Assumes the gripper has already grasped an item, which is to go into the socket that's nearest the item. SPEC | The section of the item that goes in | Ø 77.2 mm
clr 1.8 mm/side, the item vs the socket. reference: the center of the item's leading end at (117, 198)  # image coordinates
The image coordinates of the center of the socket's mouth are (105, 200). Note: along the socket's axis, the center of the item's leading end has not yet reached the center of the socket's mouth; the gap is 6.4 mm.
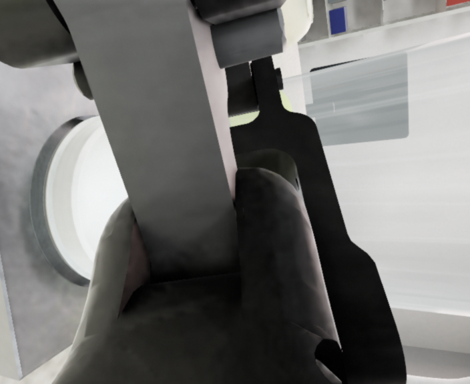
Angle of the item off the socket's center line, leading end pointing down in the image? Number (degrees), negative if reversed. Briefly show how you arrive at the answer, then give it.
Leading end at (117, 198)
50 mm back along its center line: (209, 196)
If it were straight, that would be at (212, 193)
The difference has a component of 2.3 px down in the image
At about 2.46 px/mm, that's 2.3 / 2.46 = 0.9 mm
Its back end leans asin(0.9 / 50) = 1° that way, so its leading end points up in the image
Answer: -1

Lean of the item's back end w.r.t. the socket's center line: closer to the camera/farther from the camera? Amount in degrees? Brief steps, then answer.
Leading end at (117, 198)
50 mm back along its center line: (209, 196)
If it were straight, that would be at (212, 193)
The difference has a component of 3.4 px closer to the camera
At about 1.08 px/mm, that's 3.4 / 1.08 = 3.1 mm
Its back end leans asin(3.1 / 50) = 4° that way, so its leading end points farther from the camera
Answer: closer, 4°

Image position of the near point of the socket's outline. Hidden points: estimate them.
(29, 204)

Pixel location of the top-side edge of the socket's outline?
(101, 116)

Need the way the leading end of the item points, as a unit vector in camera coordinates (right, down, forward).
[-0.87, 0.03, 0.49]

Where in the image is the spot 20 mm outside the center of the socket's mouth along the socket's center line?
(139, 198)

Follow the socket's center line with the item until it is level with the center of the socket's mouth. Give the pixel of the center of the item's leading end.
(106, 199)

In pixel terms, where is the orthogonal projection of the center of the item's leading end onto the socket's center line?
(116, 200)
